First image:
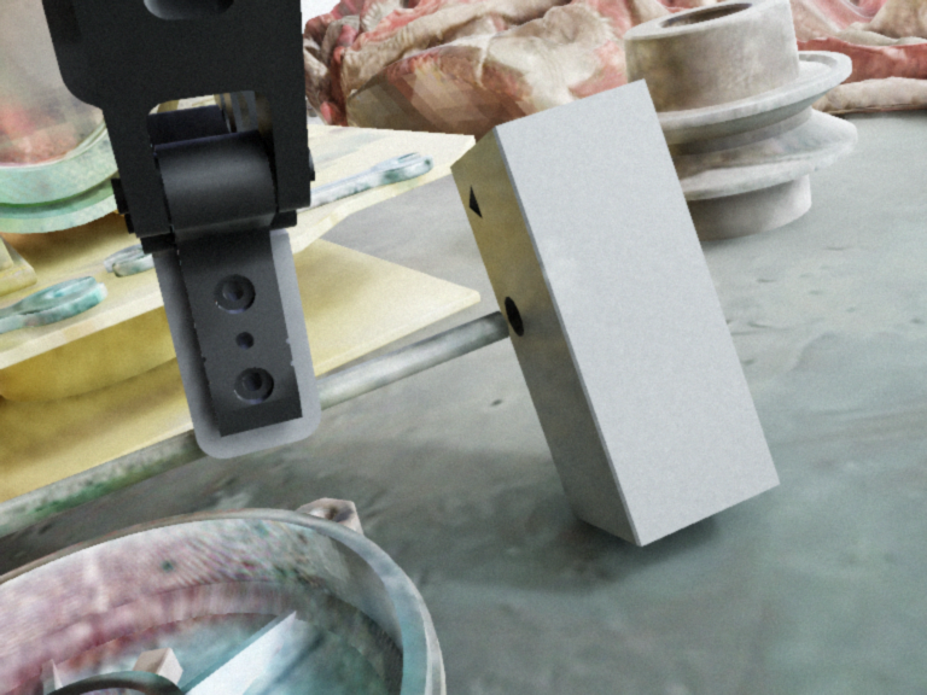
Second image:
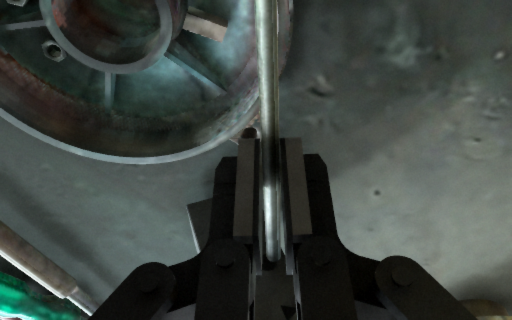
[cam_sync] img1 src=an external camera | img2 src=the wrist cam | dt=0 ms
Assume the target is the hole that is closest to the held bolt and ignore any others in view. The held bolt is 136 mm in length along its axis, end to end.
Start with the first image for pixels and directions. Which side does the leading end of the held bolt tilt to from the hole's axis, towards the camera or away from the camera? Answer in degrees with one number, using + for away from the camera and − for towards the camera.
-1
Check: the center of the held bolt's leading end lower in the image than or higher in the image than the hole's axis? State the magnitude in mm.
0.6 mm lower
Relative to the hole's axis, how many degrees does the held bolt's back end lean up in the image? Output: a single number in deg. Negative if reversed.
-1
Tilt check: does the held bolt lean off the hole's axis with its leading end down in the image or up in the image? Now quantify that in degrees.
1 degree up
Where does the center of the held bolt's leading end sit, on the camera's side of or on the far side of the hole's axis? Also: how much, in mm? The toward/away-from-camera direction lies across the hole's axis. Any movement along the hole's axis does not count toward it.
3.0 mm to the far side
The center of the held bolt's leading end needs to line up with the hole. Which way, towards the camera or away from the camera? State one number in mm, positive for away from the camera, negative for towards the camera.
-3.0
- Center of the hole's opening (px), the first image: (514, 316)
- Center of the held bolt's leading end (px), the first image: (503, 323)
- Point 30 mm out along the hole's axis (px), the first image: (370, 370)
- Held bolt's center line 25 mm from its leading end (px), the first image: (386, 369)
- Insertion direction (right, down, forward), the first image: [0.91, -0.34, 0.23]
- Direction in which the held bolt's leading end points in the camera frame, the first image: [0.91, -0.36, 0.21]
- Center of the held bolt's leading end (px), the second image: (273, 255)
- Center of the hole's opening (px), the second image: (267, 262)
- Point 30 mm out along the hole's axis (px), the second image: (264, 211)
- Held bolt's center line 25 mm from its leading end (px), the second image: (272, 213)
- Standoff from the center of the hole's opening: 1.7 mm
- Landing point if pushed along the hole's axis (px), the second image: (273, 258)
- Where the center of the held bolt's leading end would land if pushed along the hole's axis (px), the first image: (511, 320)
